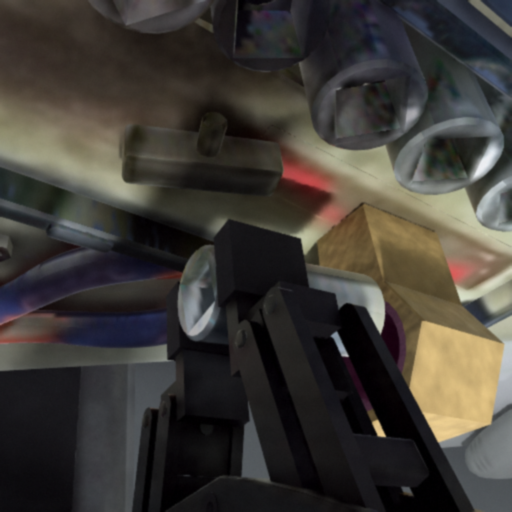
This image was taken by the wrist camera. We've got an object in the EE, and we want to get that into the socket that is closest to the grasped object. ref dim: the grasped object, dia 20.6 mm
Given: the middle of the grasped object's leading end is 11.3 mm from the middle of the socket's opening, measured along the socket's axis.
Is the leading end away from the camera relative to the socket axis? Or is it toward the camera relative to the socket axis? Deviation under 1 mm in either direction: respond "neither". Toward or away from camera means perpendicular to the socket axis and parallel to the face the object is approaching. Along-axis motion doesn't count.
Toward

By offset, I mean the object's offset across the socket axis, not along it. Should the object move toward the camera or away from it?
away

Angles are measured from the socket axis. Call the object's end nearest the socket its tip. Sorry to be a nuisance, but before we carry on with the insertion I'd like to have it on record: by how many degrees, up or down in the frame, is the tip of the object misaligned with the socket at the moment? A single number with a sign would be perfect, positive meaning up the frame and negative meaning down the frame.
+5°
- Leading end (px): (358, 315)
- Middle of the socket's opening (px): (362, 353)
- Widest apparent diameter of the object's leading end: 83 px
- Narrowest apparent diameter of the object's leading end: 55 px
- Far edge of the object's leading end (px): (332, 310)
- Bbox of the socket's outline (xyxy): [329, 304, 399, 403]
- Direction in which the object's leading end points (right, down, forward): [0.85, 0.16, 0.51]
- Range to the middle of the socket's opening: 16.8 cm
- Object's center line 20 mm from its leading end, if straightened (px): (295, 298)
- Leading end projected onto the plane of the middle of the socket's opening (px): (390, 324)
